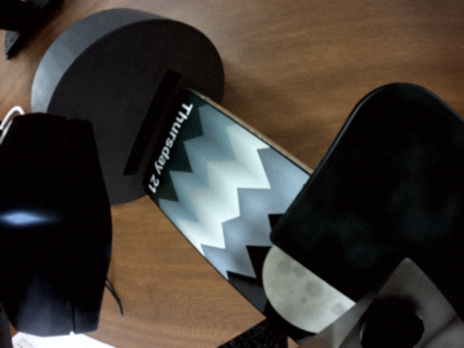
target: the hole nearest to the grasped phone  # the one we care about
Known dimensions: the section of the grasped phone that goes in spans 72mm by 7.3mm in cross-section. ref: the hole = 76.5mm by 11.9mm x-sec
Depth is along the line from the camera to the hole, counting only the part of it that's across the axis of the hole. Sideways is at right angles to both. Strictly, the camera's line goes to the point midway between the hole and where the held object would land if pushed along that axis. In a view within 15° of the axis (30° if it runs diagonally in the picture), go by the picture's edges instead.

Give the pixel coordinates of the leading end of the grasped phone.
[161, 138]

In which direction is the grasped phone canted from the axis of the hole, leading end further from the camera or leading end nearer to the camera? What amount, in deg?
Further, 1°

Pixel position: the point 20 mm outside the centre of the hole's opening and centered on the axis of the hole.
[166, 143]

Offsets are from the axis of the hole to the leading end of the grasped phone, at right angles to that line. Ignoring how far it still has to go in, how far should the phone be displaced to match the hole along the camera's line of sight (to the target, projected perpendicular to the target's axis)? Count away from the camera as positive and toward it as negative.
-2 mm

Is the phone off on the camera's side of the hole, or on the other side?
the other side

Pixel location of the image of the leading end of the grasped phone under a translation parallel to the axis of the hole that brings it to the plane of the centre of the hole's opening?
[150, 128]

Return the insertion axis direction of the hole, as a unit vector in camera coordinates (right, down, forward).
[-0.70, -0.60, 0.38]

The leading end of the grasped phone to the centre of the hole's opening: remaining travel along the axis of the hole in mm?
13 mm

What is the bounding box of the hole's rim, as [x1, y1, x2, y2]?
[122, 69, 181, 175]

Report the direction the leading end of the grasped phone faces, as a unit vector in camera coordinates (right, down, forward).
[-0.70, -0.59, 0.40]

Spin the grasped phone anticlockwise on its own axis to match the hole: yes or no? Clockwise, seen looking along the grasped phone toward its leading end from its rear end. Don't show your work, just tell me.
No

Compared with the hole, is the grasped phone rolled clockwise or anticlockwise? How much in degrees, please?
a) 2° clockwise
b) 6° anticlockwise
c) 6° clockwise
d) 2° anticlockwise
d

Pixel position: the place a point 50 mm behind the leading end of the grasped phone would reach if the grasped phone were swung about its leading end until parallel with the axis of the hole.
[217, 190]

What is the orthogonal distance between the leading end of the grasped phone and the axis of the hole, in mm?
2 mm
